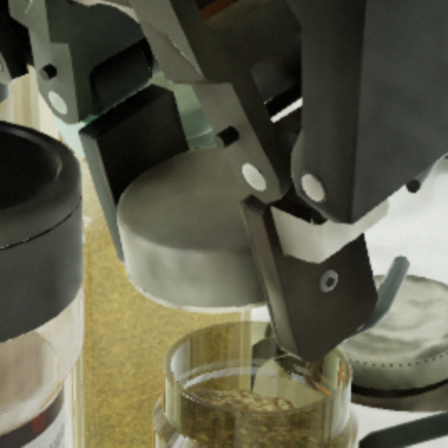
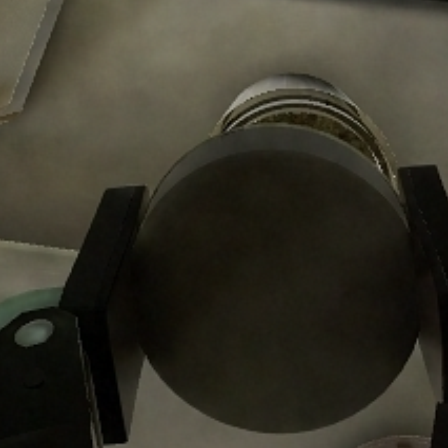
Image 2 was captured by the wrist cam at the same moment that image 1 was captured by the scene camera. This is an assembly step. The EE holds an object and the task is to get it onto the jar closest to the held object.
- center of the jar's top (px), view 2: (297, 205)
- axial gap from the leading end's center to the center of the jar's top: 25.2 mm
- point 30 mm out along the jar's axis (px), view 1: (261, 232)
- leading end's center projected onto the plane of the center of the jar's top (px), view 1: (232, 360)
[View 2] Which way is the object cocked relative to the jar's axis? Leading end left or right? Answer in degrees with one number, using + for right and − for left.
0
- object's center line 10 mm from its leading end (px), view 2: (274, 285)
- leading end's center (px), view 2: (275, 256)
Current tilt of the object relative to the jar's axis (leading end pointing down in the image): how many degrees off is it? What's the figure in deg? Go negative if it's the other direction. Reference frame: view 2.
-11
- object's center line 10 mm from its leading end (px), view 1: (228, 207)
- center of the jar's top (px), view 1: (256, 364)
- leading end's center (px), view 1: (235, 250)
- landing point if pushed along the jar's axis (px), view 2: (276, 222)
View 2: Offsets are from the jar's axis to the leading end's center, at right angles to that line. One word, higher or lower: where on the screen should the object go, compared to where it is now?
higher
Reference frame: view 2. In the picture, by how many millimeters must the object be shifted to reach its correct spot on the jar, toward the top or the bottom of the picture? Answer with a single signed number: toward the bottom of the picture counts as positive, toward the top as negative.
-3.3 mm
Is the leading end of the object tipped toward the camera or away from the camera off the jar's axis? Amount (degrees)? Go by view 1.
away, 7°
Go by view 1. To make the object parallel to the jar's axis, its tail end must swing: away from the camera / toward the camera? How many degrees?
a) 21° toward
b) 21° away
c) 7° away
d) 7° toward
c
